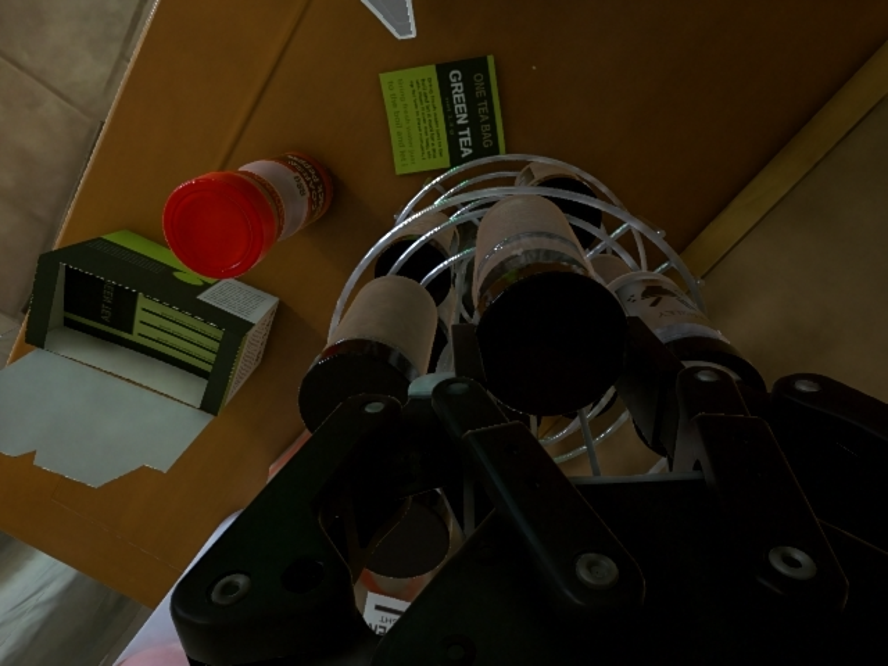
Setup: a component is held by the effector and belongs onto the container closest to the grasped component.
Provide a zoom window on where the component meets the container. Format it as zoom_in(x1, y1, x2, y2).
zoom_in(450, 150, 700, 400)
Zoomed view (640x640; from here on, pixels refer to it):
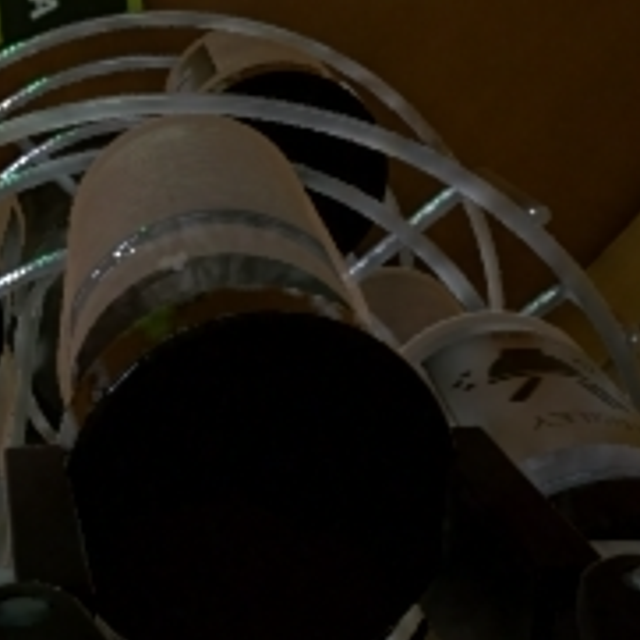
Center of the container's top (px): (215, 367)
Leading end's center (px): (240, 469)
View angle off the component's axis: 24 degrees
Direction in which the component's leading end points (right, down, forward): [-0.02, -0.36, 0.93]
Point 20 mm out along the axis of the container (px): (226, 423)
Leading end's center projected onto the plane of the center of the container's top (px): (223, 384)
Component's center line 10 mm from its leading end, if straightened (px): (248, 505)

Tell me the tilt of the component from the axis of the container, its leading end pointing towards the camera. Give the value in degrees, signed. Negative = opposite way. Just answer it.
-2

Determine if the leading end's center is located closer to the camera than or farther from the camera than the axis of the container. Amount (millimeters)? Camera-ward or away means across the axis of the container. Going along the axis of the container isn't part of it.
Farther, 2.6 mm

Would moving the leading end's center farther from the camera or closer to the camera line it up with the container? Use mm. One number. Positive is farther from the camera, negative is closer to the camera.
-2.6

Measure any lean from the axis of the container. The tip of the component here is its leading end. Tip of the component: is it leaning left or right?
Left.

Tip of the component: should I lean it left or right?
Right.
